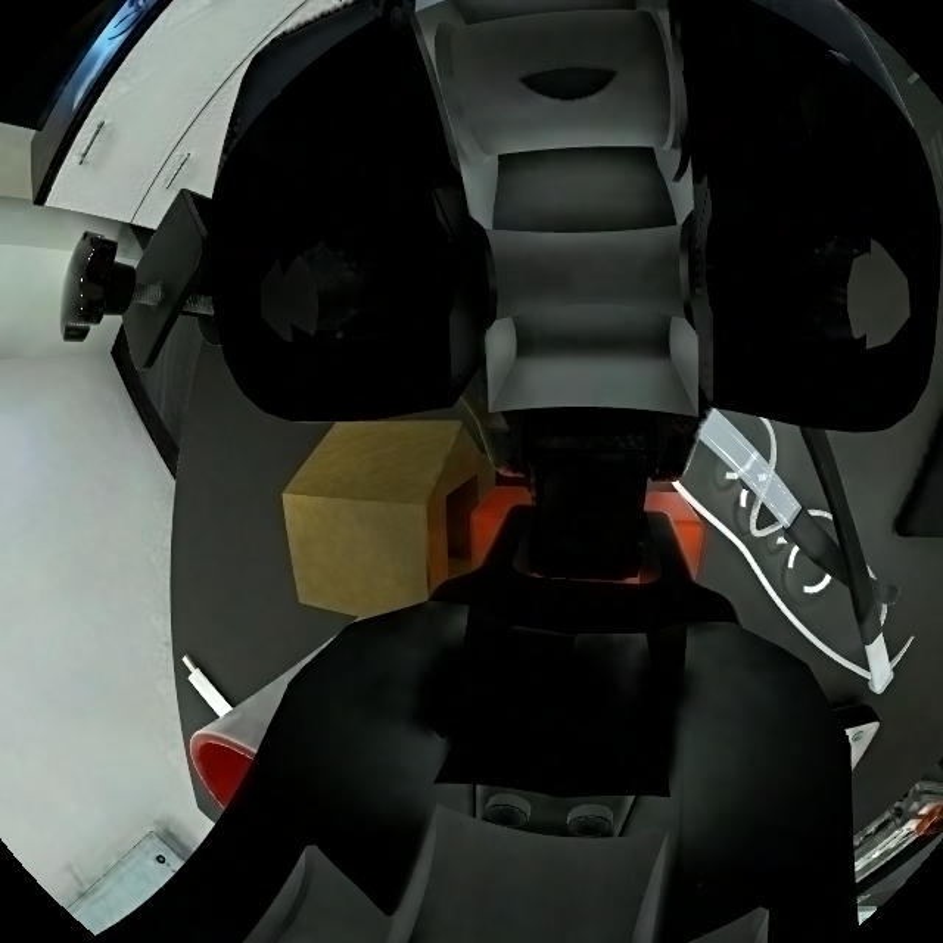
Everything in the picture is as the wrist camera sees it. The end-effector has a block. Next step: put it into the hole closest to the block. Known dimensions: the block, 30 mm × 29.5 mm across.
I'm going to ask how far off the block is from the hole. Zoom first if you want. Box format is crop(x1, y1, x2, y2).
crop(390, 360, 720, 690)
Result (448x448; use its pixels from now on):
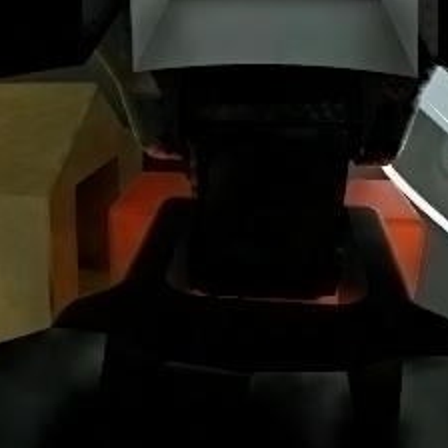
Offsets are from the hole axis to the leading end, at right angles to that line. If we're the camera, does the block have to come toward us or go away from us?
toward us
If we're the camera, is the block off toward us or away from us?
away from us
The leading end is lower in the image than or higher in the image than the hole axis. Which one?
lower
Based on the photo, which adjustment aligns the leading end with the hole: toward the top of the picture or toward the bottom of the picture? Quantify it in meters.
up, 0.003 m
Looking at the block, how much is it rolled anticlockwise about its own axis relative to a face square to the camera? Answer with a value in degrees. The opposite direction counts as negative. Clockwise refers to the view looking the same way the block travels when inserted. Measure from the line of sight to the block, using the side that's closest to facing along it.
23
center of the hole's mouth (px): (100, 235)
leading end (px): (127, 249)
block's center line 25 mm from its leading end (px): (238, 257)
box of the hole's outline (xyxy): [74, 153, 120, 328]
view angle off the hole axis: 73°
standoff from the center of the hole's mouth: 0.005 m
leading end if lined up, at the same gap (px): (123, 237)
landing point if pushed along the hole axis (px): (105, 247)
